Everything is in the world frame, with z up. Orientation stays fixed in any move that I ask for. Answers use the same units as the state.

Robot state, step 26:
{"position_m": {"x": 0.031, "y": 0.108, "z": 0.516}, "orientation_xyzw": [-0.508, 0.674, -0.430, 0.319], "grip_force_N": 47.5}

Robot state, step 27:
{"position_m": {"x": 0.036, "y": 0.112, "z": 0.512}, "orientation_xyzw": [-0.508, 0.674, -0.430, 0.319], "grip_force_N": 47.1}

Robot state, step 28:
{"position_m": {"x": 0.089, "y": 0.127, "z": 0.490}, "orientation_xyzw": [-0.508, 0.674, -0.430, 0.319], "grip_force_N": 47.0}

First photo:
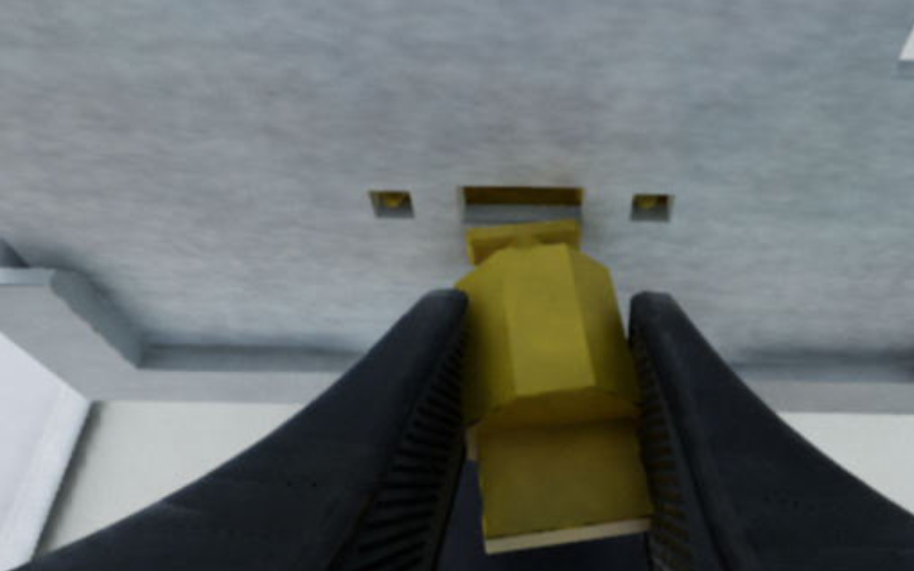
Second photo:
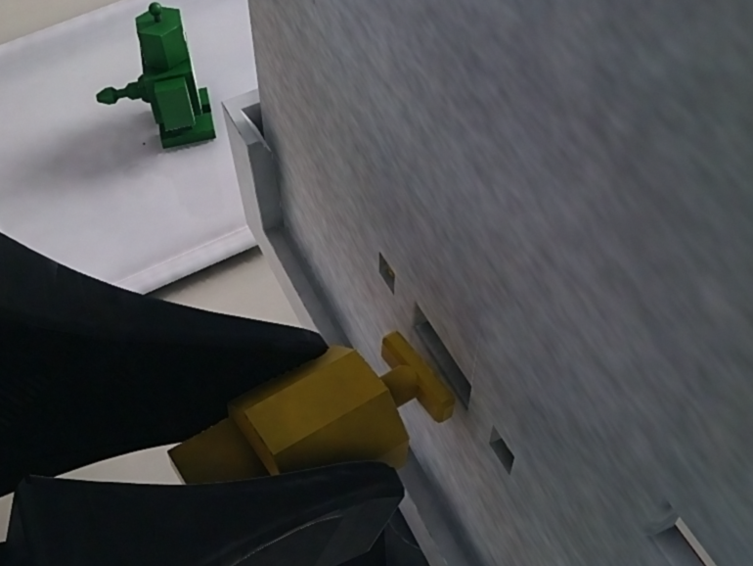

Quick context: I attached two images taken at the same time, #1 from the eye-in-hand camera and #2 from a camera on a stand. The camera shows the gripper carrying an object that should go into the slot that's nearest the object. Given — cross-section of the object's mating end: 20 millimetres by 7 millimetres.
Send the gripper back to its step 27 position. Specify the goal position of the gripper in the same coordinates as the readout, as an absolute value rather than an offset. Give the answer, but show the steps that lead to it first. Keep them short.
Now at {"x": 0.089, "y": 0.127, "z": 0.490}
Move by {"x": -0.053, "y": -0.015, "z": 0.022}
x: 0.089 - 0.053 = 0.036
y: 0.127 - 0.015 = 0.112
z: 0.490 + 0.022 = 0.512
So: {"x": 0.036, "y": 0.112, "z": 0.512}
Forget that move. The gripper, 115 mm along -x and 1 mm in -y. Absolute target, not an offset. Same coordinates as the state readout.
{"x": -0.026, "y": 0.126, "z": 0.490}
